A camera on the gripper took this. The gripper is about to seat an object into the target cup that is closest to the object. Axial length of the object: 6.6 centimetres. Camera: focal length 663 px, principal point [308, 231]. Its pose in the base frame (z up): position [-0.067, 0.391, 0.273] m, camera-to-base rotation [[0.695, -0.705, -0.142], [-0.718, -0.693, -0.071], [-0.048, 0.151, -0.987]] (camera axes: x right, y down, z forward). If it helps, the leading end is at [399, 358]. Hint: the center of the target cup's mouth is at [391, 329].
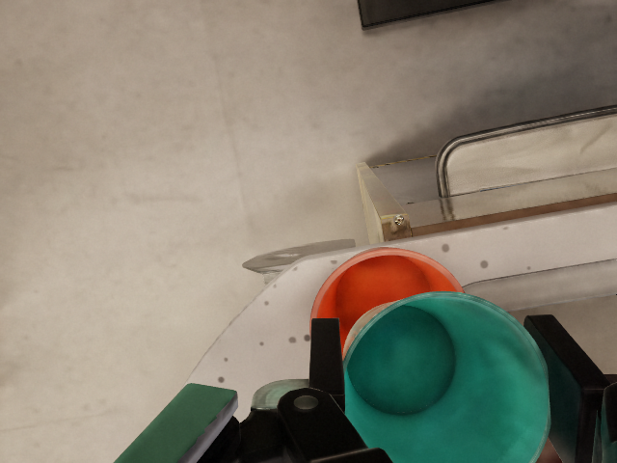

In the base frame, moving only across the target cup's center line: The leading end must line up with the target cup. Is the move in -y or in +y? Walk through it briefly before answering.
Move right ≈ -0.4 mm, along [0.86, -0.52, 0.00]
Move away from the camera ≈ -2.5 mm, along [-0.52, -0.86, 0.00]
y: -0.4 × -0.52 + -2.5 × -0.86 = 2.4 mm
=> +y
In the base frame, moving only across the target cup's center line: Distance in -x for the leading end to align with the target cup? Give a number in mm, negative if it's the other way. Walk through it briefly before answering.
Move right ≈ -0.4 mm, along [0.86, -0.52, 0.00]
Move away from the camera ≈ -2.5 mm, along [-0.52, -0.86, 0.00]
x: -0.4 × 0.86 + -2.5 × -0.52 = 1.0 mm
=> -1.0
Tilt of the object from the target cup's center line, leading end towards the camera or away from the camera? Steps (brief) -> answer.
Leading end at [399, 358]
50 mm back along its center line: [430, 386]
If it were straight, that would be at [417, 427]
The difference has a component of 35.1 px towards the camera
At about 3.85 px/mm, that's 35.1 / 3.85 = 9.1 mm
Its tail end leans asin(9.1 / 50) = 10° that way, so its leading end points away from the camera
=> away
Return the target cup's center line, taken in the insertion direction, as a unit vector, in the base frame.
[0.00, 0.00, -1.00]
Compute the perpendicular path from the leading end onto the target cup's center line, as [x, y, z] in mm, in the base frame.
[1.0, 2.3, 0.0]
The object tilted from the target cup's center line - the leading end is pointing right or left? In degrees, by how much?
left, 7°
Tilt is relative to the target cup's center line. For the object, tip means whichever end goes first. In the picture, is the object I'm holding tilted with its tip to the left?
Yes
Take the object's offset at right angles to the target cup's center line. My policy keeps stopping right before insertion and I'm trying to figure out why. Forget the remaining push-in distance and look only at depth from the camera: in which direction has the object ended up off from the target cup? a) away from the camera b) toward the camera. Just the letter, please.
a
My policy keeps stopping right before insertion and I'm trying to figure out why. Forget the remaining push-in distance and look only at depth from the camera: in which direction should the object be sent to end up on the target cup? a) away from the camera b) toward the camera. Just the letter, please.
b
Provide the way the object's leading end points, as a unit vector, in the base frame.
[-0.19, -0.10, -0.98]
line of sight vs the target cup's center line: 18°
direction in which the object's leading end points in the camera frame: [-0.02, 0.05, 1.00]
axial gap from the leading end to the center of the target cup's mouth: 24.4 mm
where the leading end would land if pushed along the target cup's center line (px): [393, 335]
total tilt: 12°
